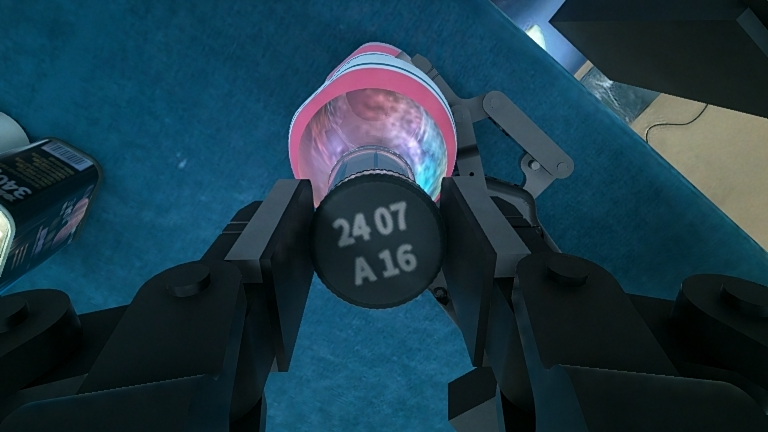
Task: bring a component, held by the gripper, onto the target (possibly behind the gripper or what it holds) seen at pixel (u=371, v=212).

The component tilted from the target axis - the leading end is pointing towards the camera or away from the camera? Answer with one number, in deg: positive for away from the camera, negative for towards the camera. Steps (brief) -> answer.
If it were straight, the component would be seen about 28° from end-on
It's seen about 10° from end-on
Its tail end leans 28 - 10 = 18° towards the camera, so its leading end points away from the camera
=> +18
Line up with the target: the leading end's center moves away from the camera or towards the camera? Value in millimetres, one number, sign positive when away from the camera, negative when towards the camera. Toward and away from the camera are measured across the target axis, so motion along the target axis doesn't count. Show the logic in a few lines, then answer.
Leading end at (377, 228), target at (371, 212)
Gap along the axis ≈ 5.6 mm
Pushed straight on, it lands at (377, 219)
Its miss has a component of 6.8 px away from the camera
Scale that way ≈ 3.31 px/mm
Offset = 6.8 / 3.31 = 2.1 mm
=> -2.1
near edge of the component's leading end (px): (377, 168)
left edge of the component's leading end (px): (317, 228)
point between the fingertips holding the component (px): (377, 227)
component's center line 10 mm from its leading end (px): (377, 236)
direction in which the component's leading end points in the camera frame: [-0.02, -0.15, 0.99]
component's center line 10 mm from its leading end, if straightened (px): (377, 248)
